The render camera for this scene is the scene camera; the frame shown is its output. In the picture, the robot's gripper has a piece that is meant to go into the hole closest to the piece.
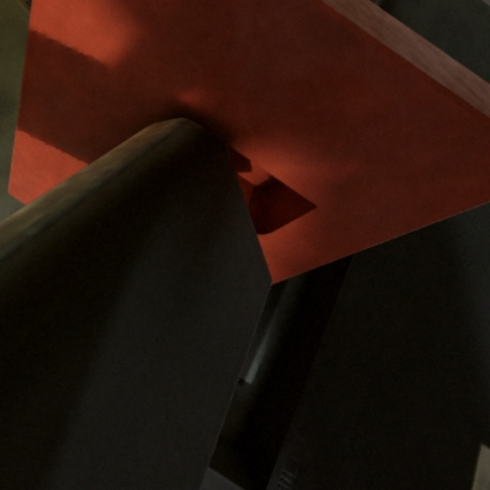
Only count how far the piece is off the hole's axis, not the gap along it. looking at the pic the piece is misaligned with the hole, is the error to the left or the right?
to the left
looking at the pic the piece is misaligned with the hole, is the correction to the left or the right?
to the right
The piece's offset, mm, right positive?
-2.0 mm
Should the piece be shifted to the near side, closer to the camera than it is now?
No
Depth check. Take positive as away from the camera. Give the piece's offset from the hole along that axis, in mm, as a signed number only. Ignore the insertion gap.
-2.1
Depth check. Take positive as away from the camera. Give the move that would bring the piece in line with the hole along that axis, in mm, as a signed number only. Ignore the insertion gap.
+2.1
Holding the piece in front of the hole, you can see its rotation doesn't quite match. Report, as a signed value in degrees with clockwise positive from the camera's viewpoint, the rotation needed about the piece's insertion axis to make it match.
-33.7 degrees
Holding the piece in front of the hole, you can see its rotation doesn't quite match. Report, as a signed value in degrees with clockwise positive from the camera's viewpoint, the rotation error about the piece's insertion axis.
+33.7 degrees
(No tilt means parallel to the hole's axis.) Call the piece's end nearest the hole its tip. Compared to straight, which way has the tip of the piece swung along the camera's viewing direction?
Away from the camera
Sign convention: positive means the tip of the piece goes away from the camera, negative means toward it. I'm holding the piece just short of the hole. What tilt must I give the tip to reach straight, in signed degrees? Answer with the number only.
-10.1
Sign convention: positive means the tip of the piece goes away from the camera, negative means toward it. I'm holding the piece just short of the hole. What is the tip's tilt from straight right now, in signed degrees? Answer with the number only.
10.1
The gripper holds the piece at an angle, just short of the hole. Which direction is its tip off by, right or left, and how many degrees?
Right, 11.0 degrees
